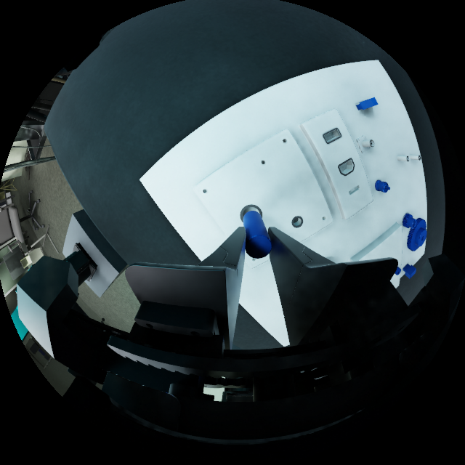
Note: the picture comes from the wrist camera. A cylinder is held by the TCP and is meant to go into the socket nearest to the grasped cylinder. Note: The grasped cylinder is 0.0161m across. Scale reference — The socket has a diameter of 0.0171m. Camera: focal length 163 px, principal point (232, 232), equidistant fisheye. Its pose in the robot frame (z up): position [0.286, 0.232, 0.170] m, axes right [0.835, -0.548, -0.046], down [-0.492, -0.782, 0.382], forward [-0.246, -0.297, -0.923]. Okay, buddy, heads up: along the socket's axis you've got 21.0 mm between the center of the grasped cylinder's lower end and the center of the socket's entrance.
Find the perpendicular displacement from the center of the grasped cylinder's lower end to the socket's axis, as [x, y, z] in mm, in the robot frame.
[-1.1, -2.5, 0.0]
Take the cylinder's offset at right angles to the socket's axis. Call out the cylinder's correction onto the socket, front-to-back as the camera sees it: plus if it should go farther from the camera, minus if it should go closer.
+2.7 mm
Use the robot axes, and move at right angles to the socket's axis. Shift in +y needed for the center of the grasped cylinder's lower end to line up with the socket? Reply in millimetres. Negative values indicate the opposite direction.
-2.5
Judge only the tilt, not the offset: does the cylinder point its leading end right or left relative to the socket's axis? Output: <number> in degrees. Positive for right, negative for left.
0
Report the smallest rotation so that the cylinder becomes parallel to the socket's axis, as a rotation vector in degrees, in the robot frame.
[-2, 0, 0]
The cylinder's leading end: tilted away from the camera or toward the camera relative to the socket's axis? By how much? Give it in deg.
toward, 2 deg
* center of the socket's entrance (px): (251, 215)
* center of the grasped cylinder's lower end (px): (252, 219)
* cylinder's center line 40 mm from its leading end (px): (257, 240)
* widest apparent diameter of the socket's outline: 17 px
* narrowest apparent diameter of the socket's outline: 17 px
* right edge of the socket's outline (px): (259, 213)
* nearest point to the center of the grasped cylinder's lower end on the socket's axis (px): (252, 222)
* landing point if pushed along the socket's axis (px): (250, 212)
